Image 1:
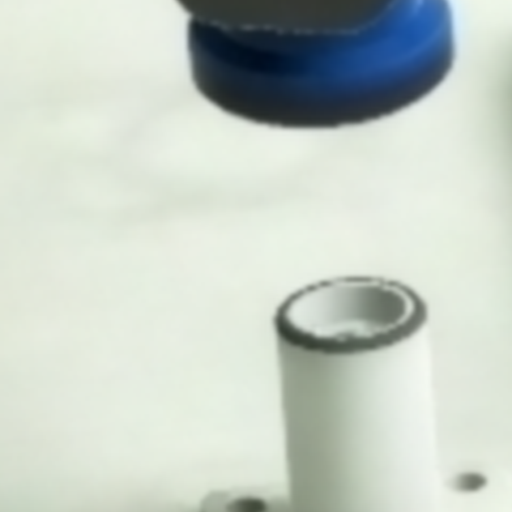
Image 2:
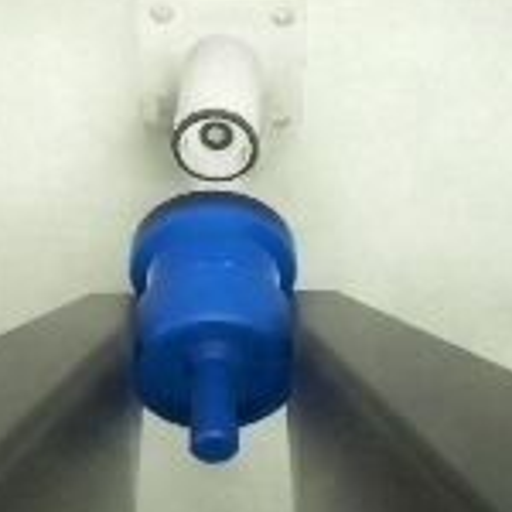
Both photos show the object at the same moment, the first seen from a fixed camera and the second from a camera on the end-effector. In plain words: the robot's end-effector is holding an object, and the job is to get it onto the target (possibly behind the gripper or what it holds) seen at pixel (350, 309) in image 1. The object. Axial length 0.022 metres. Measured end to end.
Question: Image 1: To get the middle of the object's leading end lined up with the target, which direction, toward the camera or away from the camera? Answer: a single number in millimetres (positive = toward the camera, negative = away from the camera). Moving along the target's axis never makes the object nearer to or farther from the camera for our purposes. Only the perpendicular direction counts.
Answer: -1
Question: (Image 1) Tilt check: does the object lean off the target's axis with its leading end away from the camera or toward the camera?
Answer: away
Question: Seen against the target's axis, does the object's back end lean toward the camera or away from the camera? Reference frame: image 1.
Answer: toward
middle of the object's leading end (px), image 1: (323, 68)
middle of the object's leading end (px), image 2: (213, 252)
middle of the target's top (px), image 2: (215, 148)
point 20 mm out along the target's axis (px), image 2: (202, 286)
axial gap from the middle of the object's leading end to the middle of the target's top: 15 mm
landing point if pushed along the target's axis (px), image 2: (221, 153)
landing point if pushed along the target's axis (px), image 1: (342, 314)
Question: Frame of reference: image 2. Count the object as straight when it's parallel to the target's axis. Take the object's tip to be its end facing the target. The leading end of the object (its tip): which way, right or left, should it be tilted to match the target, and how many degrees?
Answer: Right, 3.2°
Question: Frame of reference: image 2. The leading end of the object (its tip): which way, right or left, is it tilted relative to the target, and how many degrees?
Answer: Left, 3.2°
